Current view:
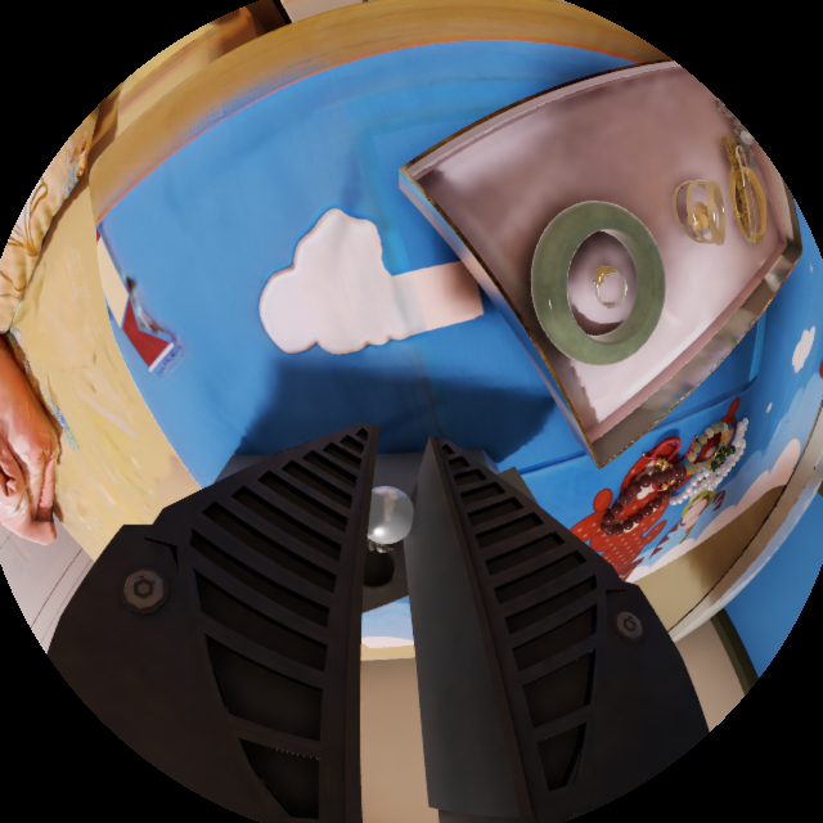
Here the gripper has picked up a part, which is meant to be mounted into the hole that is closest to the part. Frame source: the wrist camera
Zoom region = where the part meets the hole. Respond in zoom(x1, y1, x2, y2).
zoom(270, 440, 440, 610)
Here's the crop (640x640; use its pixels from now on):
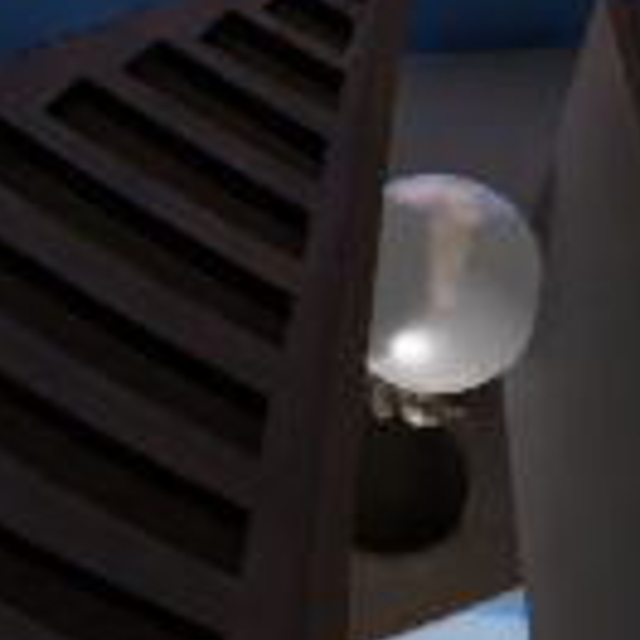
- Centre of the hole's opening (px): (387, 461)
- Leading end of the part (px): (407, 412)
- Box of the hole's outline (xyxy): [290, 371, 484, 554]
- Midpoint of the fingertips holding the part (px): (459, 172)
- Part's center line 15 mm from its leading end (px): (436, 284)
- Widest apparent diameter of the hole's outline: 195 px
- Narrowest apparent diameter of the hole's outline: 183 px
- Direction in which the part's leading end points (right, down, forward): [-0.19, 0.84, 0.50]
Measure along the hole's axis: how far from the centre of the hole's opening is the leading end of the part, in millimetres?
Can't tell exactly when looking along the axis: probably 17 to 29 mm. A side view would help.
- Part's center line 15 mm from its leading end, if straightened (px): (422, 358)
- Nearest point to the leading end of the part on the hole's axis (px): (401, 407)
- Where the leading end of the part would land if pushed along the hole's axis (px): (392, 465)
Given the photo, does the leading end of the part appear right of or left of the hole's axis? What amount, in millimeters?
0.4 mm right
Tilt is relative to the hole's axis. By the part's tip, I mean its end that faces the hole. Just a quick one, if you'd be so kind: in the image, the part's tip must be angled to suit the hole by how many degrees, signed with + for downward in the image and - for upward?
-20°
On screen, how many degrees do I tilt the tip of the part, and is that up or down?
20°, up
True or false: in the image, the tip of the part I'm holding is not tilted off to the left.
False
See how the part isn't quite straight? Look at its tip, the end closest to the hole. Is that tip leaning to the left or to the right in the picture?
Left
